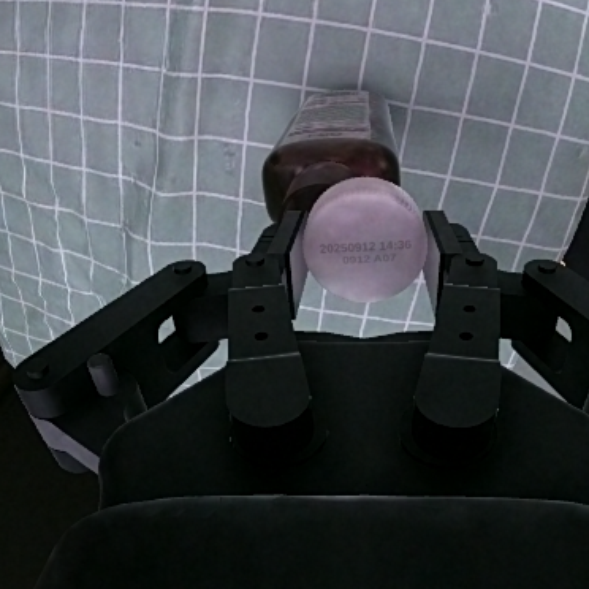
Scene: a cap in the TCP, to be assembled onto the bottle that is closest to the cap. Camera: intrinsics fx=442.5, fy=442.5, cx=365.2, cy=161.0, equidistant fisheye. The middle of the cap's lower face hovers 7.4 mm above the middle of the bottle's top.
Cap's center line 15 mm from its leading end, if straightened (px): (364, 255)
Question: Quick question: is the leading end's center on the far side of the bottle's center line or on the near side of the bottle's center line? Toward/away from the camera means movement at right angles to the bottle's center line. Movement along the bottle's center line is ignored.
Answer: Near side
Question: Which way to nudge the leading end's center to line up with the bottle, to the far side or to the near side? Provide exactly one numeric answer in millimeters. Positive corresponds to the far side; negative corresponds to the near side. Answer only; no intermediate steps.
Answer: 3
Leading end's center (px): (365, 232)
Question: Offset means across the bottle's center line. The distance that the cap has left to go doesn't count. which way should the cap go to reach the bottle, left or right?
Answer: left
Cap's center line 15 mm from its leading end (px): (365, 250)
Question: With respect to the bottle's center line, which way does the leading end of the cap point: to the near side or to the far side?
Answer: Far side
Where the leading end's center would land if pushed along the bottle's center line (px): (365, 223)
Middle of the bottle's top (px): (323, 226)
